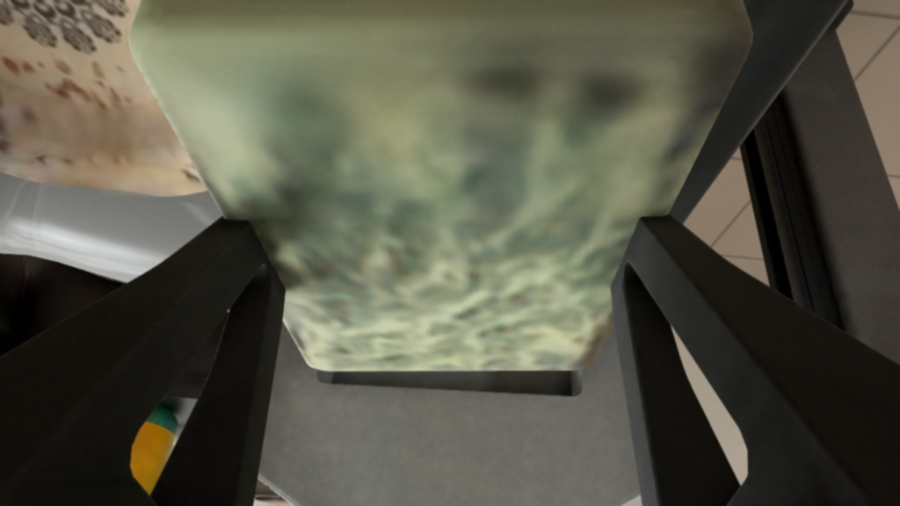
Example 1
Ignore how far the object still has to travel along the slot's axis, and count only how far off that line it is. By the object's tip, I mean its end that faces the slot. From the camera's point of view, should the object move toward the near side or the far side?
Toward the far side.

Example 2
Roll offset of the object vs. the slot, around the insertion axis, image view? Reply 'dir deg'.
ccw 3

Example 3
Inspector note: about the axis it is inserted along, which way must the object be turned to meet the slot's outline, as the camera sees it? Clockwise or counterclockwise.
clockwise

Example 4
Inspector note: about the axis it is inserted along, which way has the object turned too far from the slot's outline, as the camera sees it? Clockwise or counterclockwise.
counterclockwise
